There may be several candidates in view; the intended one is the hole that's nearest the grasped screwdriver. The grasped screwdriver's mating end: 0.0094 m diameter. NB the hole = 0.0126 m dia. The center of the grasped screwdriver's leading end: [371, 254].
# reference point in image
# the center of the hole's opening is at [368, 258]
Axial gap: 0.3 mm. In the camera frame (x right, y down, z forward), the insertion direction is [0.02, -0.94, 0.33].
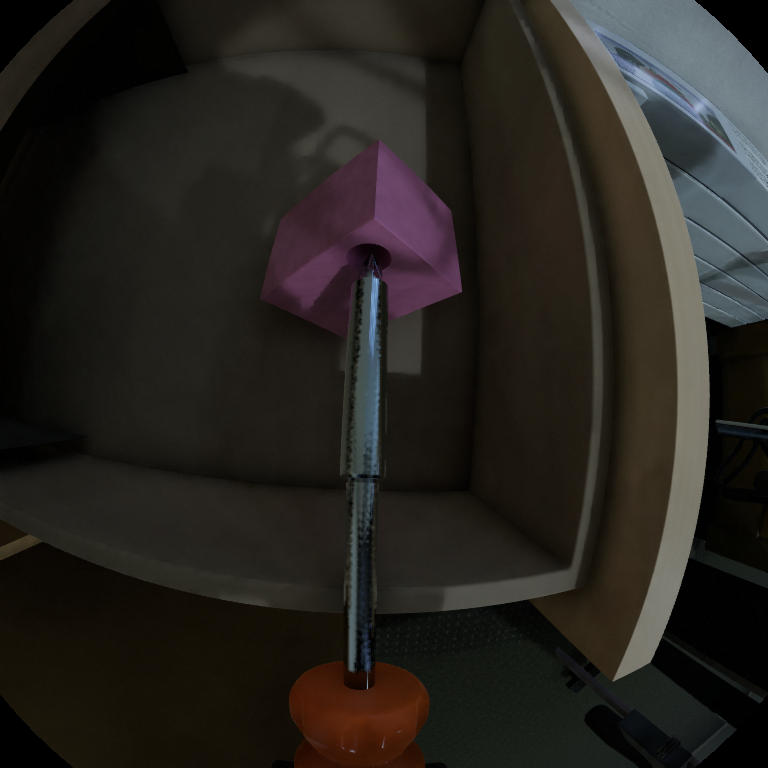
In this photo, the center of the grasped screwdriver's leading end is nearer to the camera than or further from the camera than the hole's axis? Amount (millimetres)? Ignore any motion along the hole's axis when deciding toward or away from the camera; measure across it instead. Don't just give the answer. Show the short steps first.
Leading end at [371, 254], hole at [368, 258]
Gap along the axis ≈ 0.3 mm
Pushed straight in, it lands at [371, 254]
Its miss has a component of 4.8 px nearer to the camera
Scale that way ≈ 2.34 px/mm
Offset = 4.8 / 2.34 = 2.1 mm
Answer: Nearer, 2.1 mm
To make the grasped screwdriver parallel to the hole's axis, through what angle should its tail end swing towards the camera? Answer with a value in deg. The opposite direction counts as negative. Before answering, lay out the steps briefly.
Leading end at [371, 254]
50 mm back along its center line: [363, 441]
If it were straight, that would be at [363, 442]
The difference has a component of 0.5 px nearer to the camera
At about 0.79 px/mm, that's 0.5 / 0.79 = 0.6 mm
Its tail end leans asin(0.6 / 50) = 1° that way, so its leading end points further from the camera
Answer: -1
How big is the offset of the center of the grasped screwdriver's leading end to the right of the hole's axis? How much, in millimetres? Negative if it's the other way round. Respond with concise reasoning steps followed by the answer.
Leading end at [371, 254], hole at [368, 258]
Gap along the axis ≈ 0.3 mm
Pushed straight in, it lands at [371, 254]
Its miss has a component of 2.6 px to the right
Scale that way ≈ 3.66 px/mm
Offset = 2.6 / 3.66 = 0.7 mm
Answer: 0.7
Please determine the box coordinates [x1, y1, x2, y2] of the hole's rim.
[345, 243, 391, 272]
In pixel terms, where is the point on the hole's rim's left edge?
[345, 257]
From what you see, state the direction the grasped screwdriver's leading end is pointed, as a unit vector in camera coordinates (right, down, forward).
[0.02, -0.94, 0.34]
